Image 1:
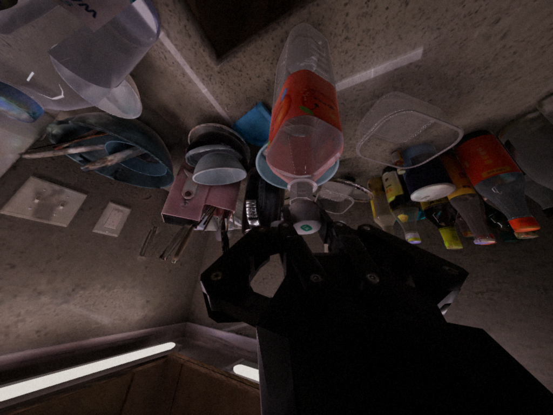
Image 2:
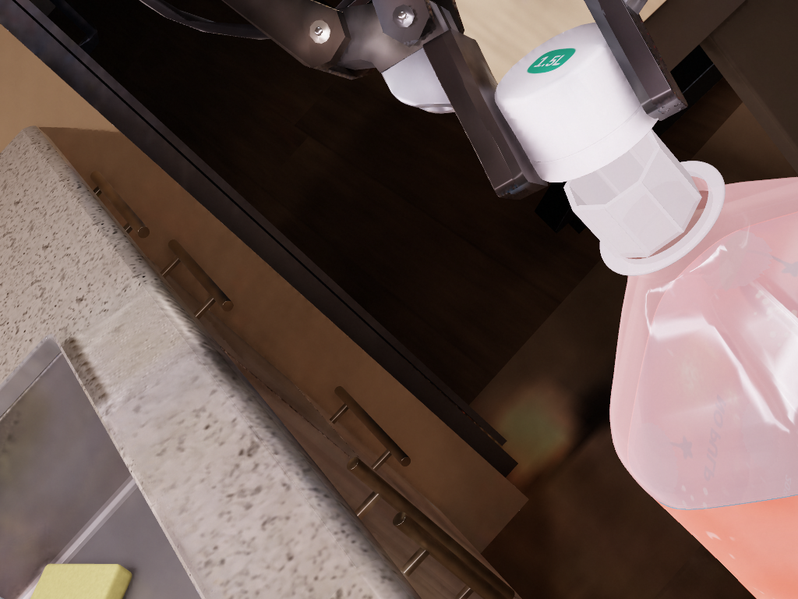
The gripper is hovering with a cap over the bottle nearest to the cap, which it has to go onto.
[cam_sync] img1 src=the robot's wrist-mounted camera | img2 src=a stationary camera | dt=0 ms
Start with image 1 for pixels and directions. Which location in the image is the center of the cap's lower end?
(303, 209)
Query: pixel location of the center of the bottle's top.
(301, 202)
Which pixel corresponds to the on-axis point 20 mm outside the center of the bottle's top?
(300, 220)
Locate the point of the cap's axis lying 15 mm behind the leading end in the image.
(305, 221)
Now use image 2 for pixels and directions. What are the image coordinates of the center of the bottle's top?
(610, 168)
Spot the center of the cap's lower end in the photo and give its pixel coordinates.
(599, 139)
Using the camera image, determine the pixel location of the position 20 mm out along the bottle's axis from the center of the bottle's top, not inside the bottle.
(559, 109)
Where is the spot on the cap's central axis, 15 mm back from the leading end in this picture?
(566, 85)
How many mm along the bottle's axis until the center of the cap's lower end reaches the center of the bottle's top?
7.4 mm
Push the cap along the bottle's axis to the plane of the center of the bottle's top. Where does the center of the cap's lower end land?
(618, 160)
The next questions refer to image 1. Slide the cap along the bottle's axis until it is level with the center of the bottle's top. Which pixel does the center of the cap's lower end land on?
(303, 202)
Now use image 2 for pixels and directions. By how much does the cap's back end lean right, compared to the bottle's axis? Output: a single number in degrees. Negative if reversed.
8
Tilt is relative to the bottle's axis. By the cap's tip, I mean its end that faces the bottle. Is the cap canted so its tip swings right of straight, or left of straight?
Left
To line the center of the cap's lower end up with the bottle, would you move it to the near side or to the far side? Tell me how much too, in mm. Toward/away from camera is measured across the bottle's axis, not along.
0.3 mm to the near side
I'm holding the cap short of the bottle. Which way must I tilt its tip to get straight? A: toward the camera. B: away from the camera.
B
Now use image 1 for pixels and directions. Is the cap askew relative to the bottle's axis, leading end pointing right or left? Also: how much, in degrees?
7 deg left
